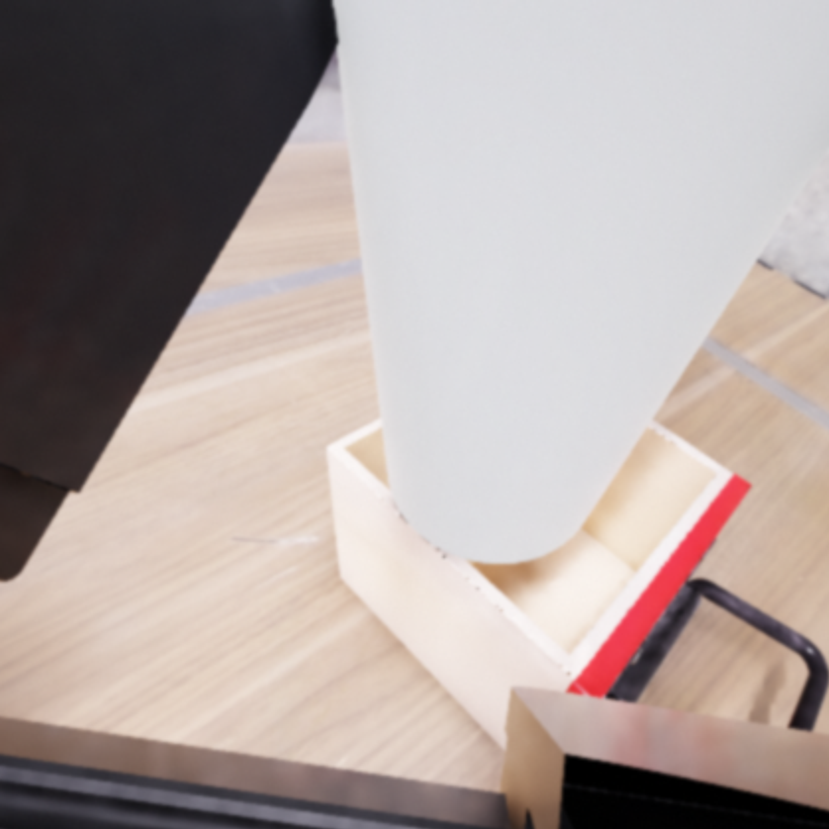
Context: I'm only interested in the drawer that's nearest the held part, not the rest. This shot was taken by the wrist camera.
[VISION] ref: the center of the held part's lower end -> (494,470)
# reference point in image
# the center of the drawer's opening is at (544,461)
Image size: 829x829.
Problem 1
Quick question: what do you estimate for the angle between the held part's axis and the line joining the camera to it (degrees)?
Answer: 36°
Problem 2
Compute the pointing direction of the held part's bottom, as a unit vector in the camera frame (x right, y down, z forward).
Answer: [-0.20, 0.63, 0.75]
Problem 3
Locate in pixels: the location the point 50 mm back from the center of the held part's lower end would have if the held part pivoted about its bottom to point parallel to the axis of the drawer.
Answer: (520,358)
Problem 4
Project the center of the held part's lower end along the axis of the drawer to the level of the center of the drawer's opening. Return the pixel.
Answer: (492,479)
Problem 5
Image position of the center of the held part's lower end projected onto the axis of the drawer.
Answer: (547,452)
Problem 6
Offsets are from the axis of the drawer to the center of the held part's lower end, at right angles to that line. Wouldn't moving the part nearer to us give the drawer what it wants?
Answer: No
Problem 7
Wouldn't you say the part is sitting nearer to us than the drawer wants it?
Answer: Yes
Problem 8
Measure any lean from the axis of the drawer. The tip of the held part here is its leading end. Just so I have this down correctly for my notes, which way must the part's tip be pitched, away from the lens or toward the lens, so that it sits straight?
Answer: Toward
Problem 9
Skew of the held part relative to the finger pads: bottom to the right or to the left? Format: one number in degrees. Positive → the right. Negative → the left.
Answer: -3
